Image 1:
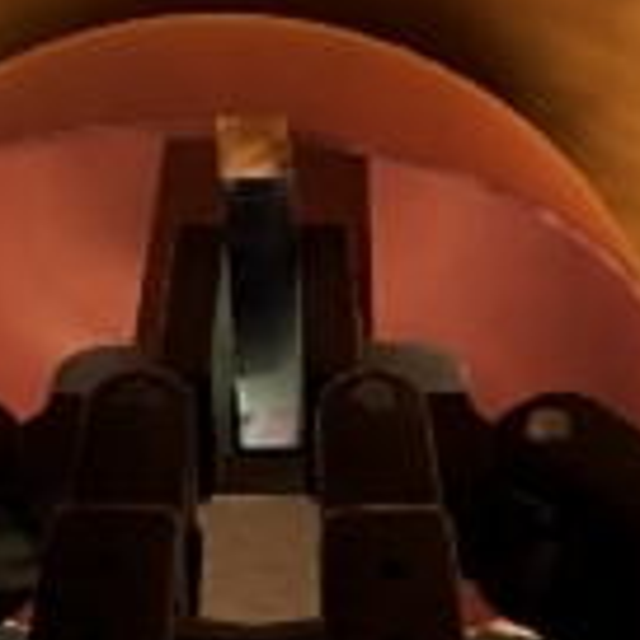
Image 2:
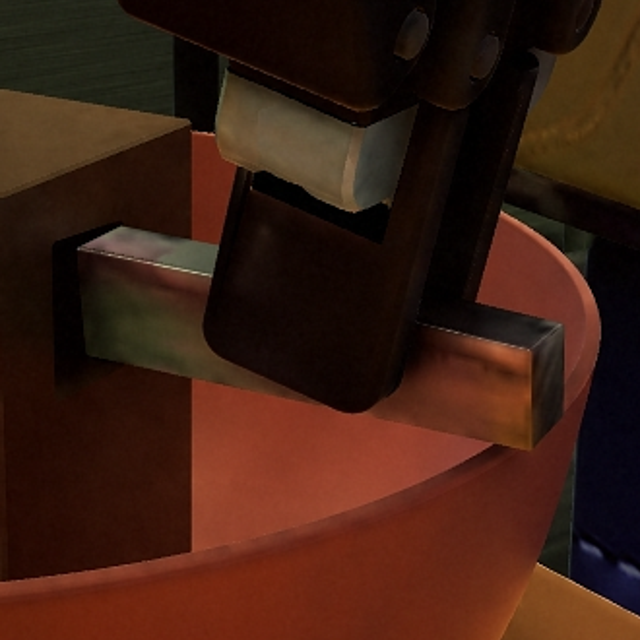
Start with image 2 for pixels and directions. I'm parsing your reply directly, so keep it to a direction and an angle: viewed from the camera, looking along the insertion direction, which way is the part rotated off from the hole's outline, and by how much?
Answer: counterclockwise 6.8°
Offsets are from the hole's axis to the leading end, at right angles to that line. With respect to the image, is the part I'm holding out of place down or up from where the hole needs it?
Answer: up
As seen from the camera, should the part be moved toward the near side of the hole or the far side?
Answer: far
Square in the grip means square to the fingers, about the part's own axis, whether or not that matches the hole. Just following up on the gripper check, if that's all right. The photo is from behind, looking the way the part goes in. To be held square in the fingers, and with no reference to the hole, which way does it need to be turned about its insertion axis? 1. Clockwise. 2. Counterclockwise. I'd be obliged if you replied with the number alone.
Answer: 1
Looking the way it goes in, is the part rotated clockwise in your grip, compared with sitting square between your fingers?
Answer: No
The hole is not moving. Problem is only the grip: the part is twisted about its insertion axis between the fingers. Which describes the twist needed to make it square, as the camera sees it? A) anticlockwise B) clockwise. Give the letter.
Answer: B
